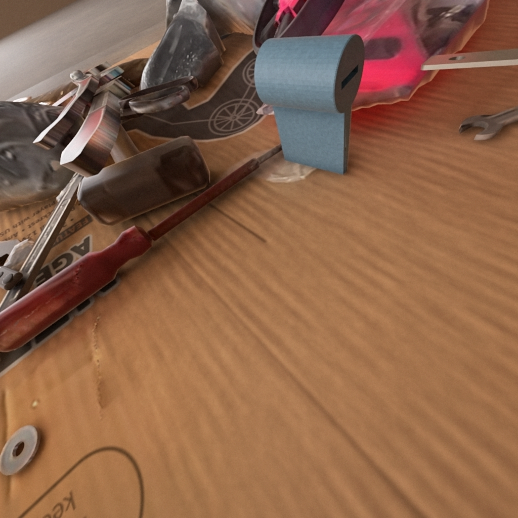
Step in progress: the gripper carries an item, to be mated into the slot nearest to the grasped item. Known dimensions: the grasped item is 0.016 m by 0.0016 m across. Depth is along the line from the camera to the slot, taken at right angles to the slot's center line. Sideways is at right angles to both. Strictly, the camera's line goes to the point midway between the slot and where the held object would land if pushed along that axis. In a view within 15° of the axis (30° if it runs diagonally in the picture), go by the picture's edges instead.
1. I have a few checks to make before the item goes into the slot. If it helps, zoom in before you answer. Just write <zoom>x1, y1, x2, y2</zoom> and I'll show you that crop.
<zoom>238, 0, 518, 280</zoom>
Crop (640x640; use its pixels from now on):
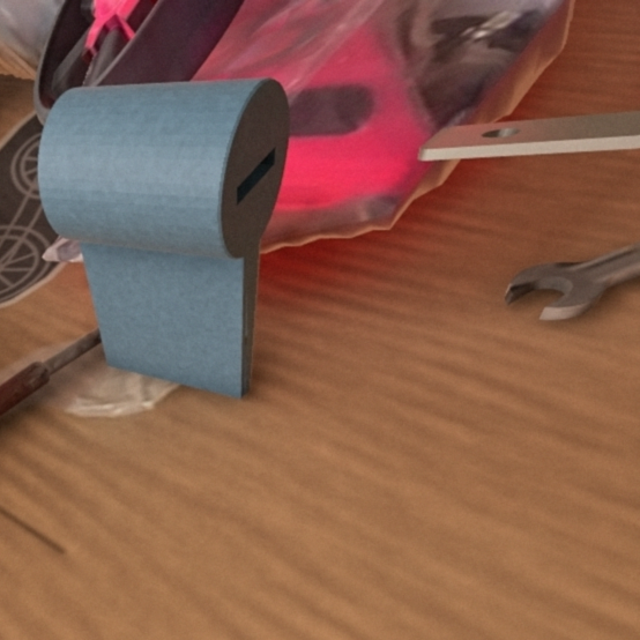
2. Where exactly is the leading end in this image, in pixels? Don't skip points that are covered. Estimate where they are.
(429, 143)
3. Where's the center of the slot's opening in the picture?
(256, 175)
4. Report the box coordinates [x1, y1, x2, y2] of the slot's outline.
[236, 145, 275, 206]
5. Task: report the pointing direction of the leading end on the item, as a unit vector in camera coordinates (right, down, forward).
[-0.76, -0.35, 0.55]
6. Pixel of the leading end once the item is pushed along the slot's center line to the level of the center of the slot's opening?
(262, 142)
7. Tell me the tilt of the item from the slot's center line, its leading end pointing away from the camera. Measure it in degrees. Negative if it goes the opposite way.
+1
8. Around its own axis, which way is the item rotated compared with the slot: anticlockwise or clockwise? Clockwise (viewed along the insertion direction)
Clockwise
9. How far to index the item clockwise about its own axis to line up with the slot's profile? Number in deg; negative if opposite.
-11
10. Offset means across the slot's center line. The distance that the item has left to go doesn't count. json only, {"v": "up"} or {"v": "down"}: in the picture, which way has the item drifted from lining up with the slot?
{"v": "up"}
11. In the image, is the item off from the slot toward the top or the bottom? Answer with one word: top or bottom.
top
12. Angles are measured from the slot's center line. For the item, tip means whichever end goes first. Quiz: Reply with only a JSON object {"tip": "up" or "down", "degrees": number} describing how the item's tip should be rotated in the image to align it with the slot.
{"tip": "up", "degrees": 4}
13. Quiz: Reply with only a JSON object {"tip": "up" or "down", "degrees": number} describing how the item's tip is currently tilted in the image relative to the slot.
{"tip": "down", "degrees": 4}
